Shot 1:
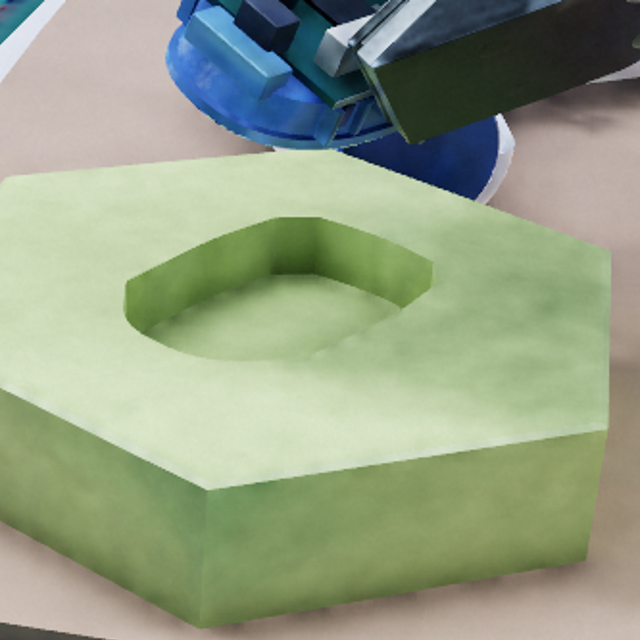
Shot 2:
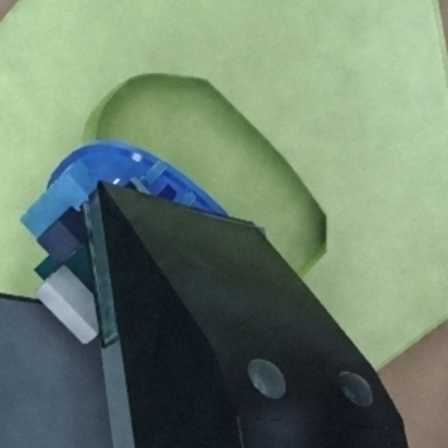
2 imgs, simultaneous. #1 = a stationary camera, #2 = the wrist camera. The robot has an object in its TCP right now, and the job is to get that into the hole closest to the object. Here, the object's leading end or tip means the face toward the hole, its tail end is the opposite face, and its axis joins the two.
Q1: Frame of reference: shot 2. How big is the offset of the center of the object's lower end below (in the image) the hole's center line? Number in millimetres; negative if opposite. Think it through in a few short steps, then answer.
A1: Leading end at [175, 258], hole at [196, 196]
Gap along the axis ≈ 31.8 mm
Pushed straight in, it lands at [210, 205]
Its miss has a component of 8.6 px toward the bottom of the picture
Scale that way ≈ 5.04 px/mm
Offset = 8.6 / 5.04 = 1.7 mm
So: 1.7
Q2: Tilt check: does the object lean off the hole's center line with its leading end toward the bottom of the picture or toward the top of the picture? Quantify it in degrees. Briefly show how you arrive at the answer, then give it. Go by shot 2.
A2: Leading end at [175, 258]
10 mm back along its center line: [146, 293]
If it were straight, that would be at [161, 280]
The difference has a component of 16.0 px toward the bottom of the picture
At about 6.16 px/mm, that's 16.0 / 6.16 = 2.6 mm
Its tail end leans asin(2.6 / 10) = 15° that way, so its leading end points toward the top of the picture
So: Up, 15°
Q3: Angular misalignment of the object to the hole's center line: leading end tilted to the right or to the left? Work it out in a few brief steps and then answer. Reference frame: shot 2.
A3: Leading end at [175, 258]
10 mm back along its center line: [146, 293]
If it were straight, that would be at [161, 280]
The difference has a component of 16.0 px to the left
At about 6.43 px/mm, that's 16.0 / 6.43 = 2.5 mm
Its tail end leans asin(2.5 / 10) = 14° that way, so its leading end points to the right
So: Right
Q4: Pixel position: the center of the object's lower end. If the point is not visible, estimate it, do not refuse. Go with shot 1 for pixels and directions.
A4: [301, 79]
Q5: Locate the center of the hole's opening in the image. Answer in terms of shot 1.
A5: [277, 287]
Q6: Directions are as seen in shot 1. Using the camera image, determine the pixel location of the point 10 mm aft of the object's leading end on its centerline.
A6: [326, 22]
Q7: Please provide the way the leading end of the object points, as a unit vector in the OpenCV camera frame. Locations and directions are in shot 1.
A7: [-0.34, 0.69, 0.64]
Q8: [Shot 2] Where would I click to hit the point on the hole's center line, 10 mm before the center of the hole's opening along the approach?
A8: [186, 210]
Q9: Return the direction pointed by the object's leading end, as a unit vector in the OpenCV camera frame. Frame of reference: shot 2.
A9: [0.45, -0.54, 0.71]
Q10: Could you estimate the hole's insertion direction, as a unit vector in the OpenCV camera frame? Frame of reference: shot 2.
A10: [0.22, -0.34, 0.92]
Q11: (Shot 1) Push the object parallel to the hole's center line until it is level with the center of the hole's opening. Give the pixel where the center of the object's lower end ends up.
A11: [286, 279]
